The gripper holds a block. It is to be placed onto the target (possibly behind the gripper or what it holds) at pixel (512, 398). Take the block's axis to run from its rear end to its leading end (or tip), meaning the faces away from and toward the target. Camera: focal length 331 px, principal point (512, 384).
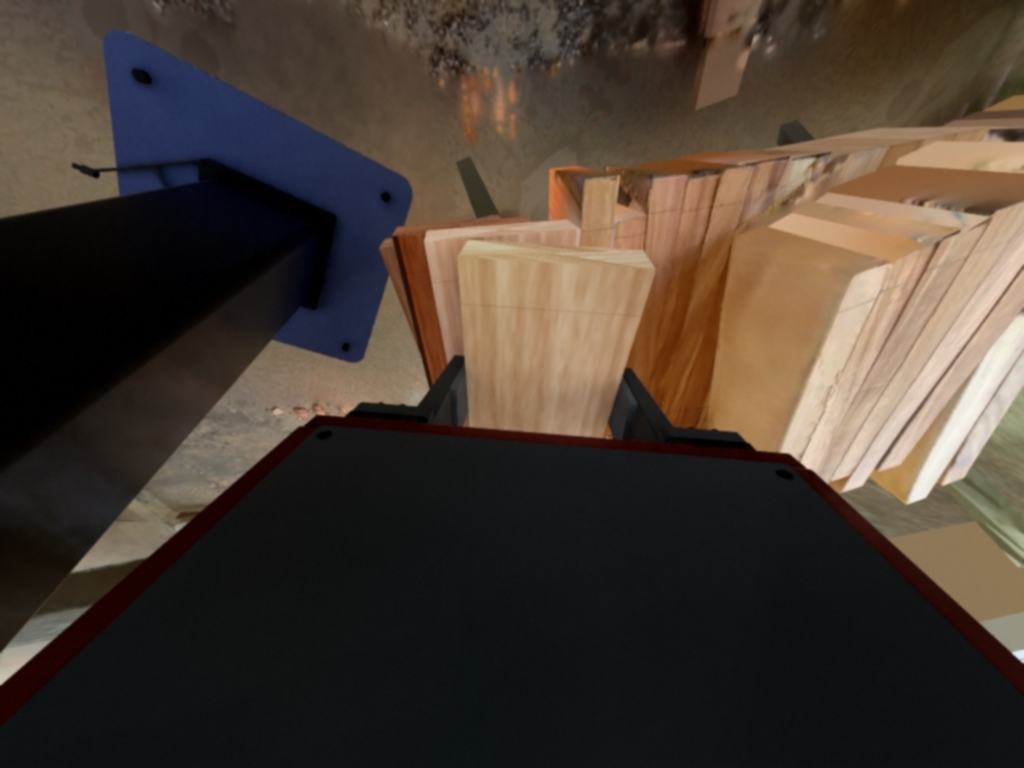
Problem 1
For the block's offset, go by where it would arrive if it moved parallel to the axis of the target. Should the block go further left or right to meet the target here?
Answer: left
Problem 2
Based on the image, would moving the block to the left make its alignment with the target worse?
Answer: No
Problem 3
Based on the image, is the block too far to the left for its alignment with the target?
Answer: No
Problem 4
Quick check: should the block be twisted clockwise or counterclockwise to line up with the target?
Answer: counterclockwise
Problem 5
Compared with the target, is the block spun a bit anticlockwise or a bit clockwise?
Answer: clockwise
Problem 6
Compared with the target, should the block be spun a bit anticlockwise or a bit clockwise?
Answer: anticlockwise
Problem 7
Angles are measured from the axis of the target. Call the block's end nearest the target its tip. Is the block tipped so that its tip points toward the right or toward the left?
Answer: Its tip points toward the right.
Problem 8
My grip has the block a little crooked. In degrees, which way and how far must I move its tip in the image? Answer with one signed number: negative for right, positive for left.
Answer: 14°
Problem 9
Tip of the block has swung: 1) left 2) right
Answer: 2
